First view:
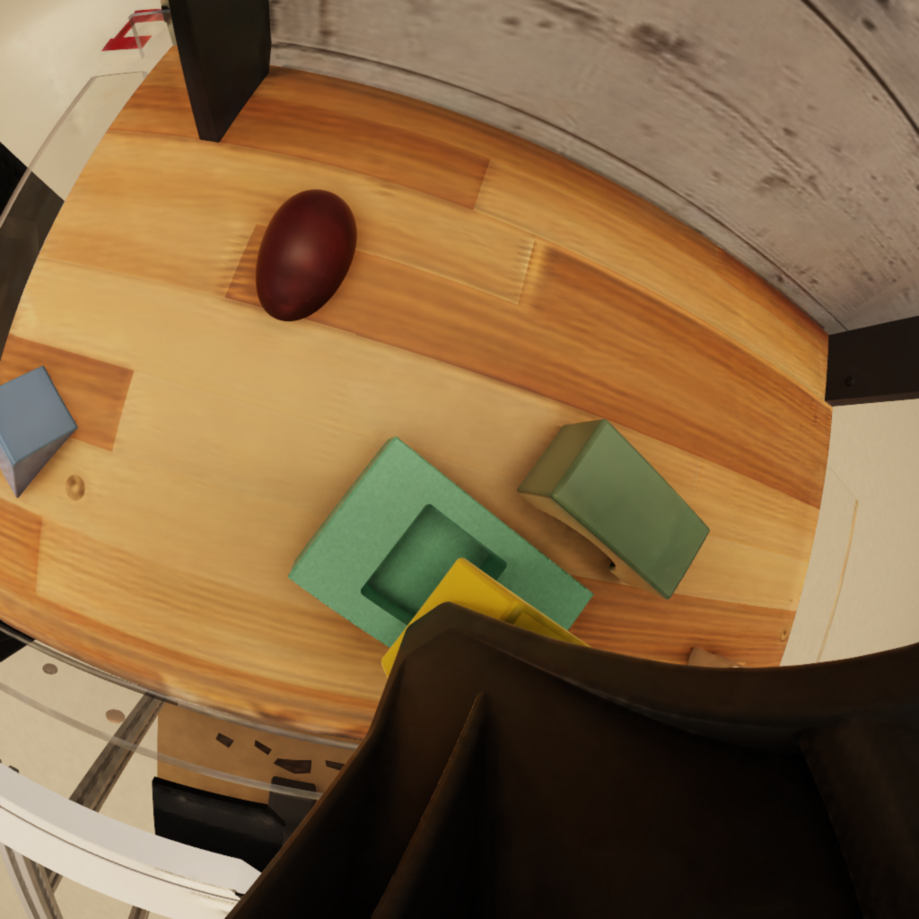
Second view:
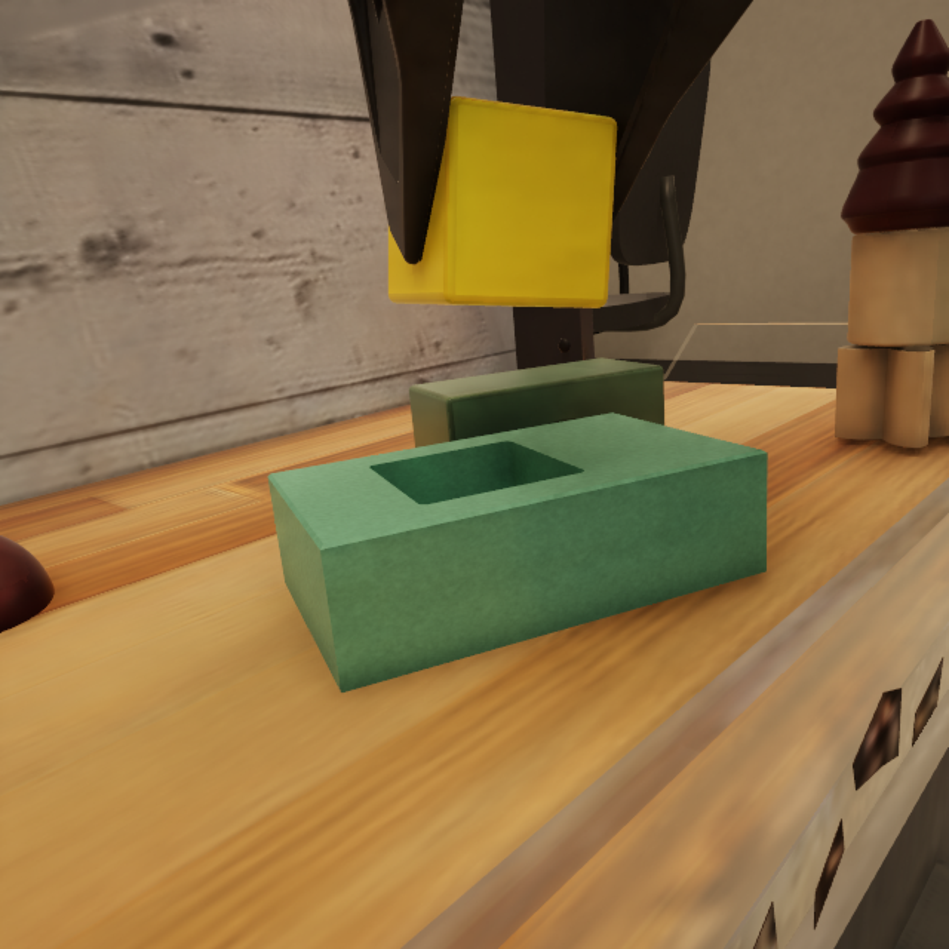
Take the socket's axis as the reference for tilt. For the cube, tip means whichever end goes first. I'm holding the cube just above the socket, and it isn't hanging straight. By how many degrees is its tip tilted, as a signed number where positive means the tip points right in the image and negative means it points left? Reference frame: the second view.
-6°
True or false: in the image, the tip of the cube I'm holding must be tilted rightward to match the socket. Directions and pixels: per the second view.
True
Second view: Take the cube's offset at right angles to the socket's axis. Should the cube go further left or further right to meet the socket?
left
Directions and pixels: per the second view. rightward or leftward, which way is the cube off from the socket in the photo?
rightward
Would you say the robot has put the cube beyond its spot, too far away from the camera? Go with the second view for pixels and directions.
No
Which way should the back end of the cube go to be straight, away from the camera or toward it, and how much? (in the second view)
Toward the camera, 3 degrees.
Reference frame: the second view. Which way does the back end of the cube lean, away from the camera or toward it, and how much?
Away from the camera, 3 degrees.
